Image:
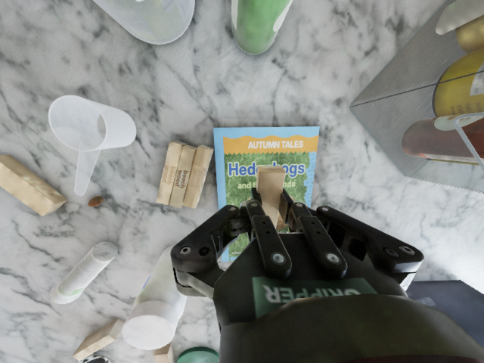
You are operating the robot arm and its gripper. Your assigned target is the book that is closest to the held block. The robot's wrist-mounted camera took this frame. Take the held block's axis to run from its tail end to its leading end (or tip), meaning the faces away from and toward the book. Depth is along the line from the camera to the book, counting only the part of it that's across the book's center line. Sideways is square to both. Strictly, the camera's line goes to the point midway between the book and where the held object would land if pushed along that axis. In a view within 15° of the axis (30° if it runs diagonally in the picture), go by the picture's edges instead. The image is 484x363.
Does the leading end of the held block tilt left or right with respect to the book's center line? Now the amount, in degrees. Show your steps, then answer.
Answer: Leading end at (266, 196)
10 mm back along its center line: (267, 202)
If it were straight, that would be at (268, 200)
The difference has a component of 1.6 px left
At about 0.94 px/mm, that's 1.6 / 0.94 = 1.7 mm
Its tail end leans asin(1.7 / 10) = 10° that way, so its leading end points right
Final answer: right, 10 deg
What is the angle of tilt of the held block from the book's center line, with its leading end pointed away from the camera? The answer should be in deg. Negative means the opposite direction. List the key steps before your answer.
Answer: If it were straight, the held block would be seen about 25° from end-on
It's seen about 35° from end-on
Its tail end leans 35 - 25 = 10° away from the camera, so its leading end points towards the camera
Final answer: -10
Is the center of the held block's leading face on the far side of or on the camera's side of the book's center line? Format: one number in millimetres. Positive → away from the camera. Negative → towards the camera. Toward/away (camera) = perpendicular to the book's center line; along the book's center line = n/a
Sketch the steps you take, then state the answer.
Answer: Leading end at (266, 196), book at (265, 201)
Gap along the axis ≈ 34.6 mm
Pushed straight on, it lands at (260, 187)
Its miss has a component of 14.9 px towards the camera
Scale that way ≈ 0.68 px/mm
Offset = 14.9 / 0.68 = 21.9 mm
Final answer: -21.9
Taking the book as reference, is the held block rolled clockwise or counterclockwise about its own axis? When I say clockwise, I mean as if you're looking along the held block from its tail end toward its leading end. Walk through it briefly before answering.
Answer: Across its leading end, its midline runs from (255, 196) to (277, 197)
Matched to the book, that would run from (254, 196) to (277, 196)
So it's rolled about 2° clockwise
Final answer: clockwise
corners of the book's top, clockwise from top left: (212, 127), (320, 126), (305, 256), (221, 262)
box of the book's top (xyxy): [212, 126, 320, 262]
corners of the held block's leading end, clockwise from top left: (257, 165), (282, 166), (272, 222), (252, 221)
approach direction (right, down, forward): [-0.07, -0.27, 0.96]
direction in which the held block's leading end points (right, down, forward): [-0.01, -0.48, 0.88]
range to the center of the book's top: 21.7 cm
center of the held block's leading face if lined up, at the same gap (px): (272, 213)
